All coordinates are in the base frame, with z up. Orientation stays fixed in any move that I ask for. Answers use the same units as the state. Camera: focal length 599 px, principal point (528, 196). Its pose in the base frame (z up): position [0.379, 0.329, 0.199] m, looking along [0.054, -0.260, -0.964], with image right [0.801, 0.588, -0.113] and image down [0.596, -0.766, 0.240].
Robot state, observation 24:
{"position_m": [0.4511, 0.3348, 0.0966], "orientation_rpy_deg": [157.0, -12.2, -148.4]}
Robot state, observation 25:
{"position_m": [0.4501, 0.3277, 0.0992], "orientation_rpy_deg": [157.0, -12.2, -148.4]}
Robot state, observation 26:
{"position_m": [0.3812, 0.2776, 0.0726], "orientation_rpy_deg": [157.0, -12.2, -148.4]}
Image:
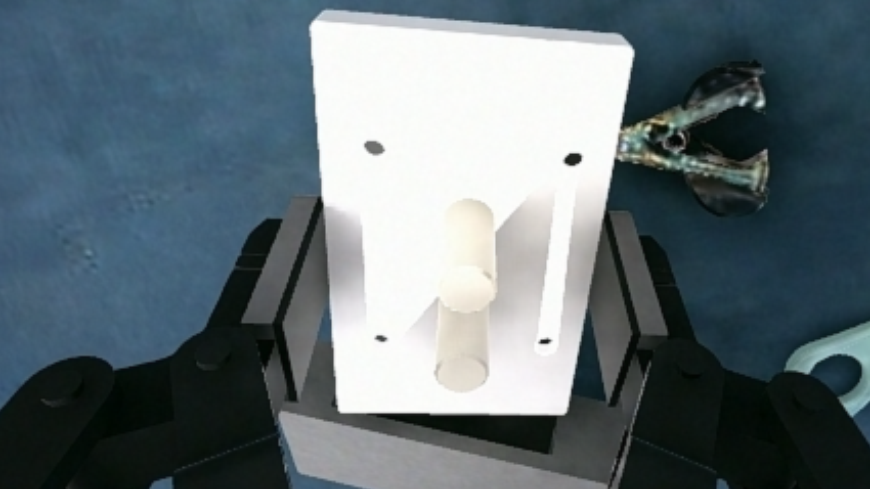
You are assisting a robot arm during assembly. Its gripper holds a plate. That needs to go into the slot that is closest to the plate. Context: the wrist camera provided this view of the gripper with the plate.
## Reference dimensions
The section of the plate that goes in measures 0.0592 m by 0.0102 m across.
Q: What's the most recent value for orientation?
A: [157.0, -12.2, -148.4]

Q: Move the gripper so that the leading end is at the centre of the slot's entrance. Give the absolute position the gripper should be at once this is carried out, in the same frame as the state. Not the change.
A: [0.3814, 0.2718, 0.0706]
